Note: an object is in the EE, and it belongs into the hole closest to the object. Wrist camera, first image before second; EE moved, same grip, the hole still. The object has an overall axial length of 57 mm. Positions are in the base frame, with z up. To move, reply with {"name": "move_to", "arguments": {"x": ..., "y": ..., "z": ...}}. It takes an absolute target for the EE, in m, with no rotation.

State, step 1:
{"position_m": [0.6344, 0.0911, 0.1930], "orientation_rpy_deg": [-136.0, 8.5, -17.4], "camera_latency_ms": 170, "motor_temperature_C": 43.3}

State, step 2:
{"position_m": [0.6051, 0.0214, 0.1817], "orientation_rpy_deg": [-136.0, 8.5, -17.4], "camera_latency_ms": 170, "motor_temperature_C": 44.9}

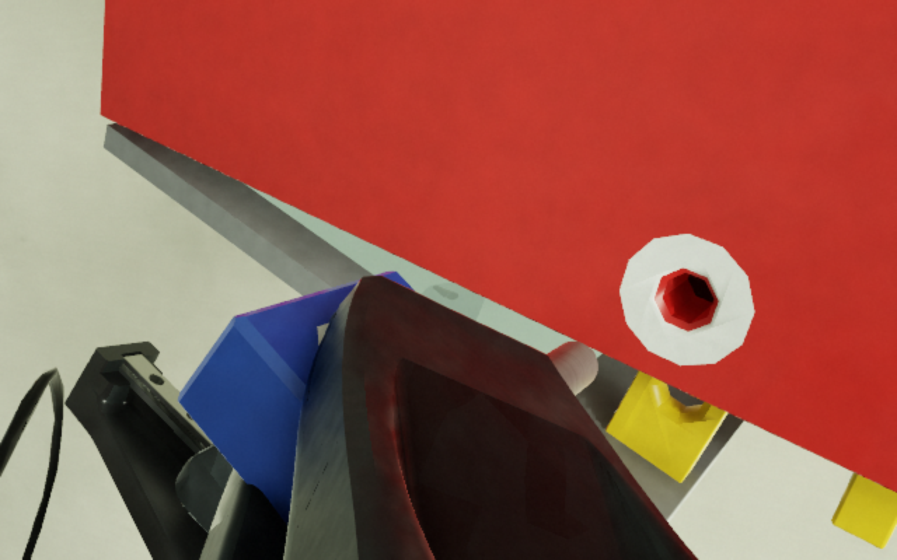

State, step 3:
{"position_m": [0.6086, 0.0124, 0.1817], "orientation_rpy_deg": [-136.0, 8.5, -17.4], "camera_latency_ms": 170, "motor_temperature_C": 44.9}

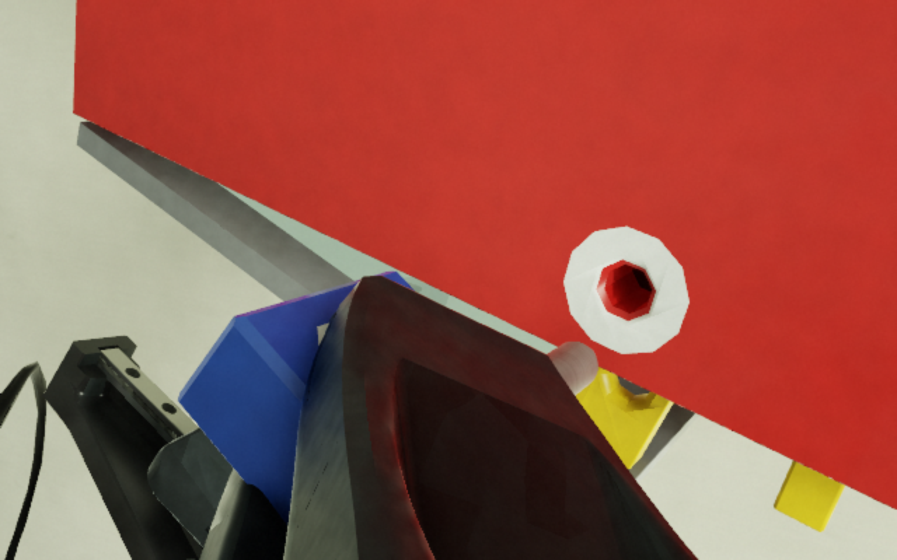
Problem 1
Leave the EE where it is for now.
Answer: {"name": "move_to", "arguments": {"x": 0.6086, "y": 0.0124, "z": 0.1817}}
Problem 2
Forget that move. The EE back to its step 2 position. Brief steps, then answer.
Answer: Now at [0.6086, 0.0124, 0.1817]
Move by [-0.0035, 0.0090, 0.0000]
x: 0.6086 - 0.0035 = 0.6051
y: 0.0124 + 0.0090 = 0.0214
z: 0.1817 + 0.0000 = 0.1817
=> {"name": "move_to", "arguments": {"x": 0.6051, "y": 0.0214, "z": 0.1817}}
